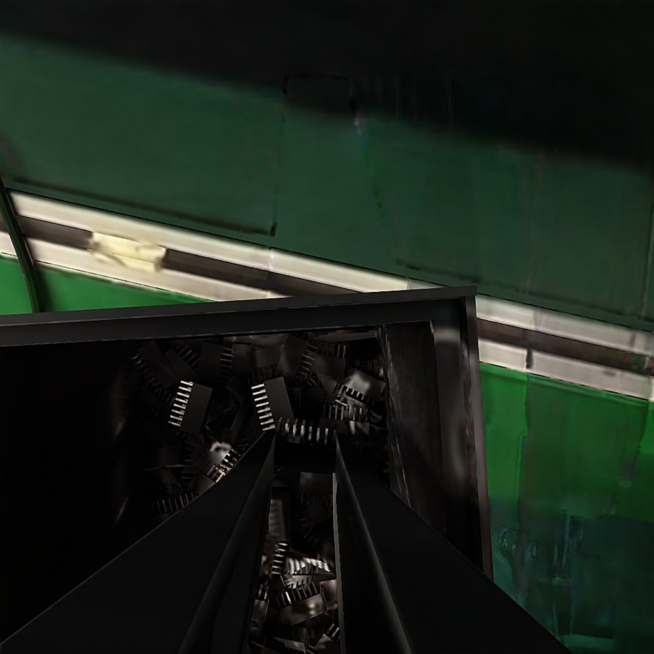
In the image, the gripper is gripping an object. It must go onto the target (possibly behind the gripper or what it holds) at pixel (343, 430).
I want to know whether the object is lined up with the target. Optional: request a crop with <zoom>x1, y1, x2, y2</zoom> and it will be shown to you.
<zoom>230, 350, 430, 550</zoom>
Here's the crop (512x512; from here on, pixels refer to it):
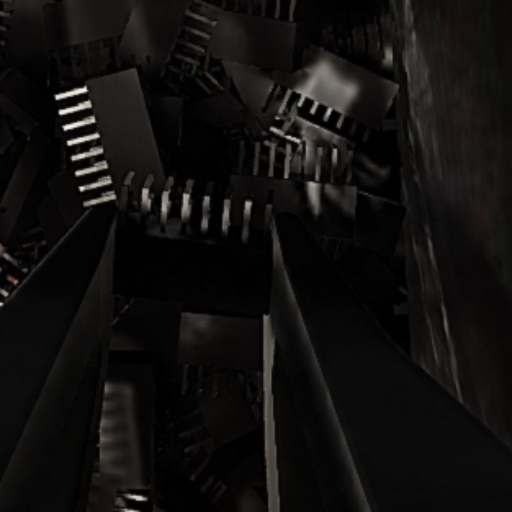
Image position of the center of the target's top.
[291, 206]
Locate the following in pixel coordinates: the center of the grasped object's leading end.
[197, 231]
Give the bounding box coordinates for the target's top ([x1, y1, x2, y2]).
[226, 174, 358, 239]
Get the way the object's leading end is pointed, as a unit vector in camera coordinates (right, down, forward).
[0.09, -0.17, 0.98]
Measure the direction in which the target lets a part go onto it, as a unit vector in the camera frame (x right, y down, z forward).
[0.02, 0.01, 1.00]
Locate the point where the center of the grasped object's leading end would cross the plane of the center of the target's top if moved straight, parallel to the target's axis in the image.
[212, 171]
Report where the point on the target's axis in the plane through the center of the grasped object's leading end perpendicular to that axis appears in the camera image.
[298, 277]
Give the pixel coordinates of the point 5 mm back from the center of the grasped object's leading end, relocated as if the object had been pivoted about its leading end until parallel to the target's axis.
[193, 245]
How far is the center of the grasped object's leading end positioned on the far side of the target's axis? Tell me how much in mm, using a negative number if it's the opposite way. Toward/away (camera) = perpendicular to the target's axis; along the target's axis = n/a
-5
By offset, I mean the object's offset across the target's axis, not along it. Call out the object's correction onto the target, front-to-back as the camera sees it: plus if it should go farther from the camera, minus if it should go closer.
+5 mm
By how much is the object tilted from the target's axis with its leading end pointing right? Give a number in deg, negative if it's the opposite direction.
3
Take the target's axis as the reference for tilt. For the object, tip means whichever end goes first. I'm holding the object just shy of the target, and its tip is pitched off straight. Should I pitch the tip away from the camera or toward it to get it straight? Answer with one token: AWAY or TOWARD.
AWAY
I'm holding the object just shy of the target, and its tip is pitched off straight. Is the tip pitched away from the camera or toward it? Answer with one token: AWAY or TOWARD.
TOWARD
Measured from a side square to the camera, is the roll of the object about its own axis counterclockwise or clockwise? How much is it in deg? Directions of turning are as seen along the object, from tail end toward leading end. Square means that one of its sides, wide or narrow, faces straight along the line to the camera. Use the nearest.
Counterclockwise, 11°
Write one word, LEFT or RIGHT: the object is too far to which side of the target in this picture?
LEFT
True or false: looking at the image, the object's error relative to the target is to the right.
False
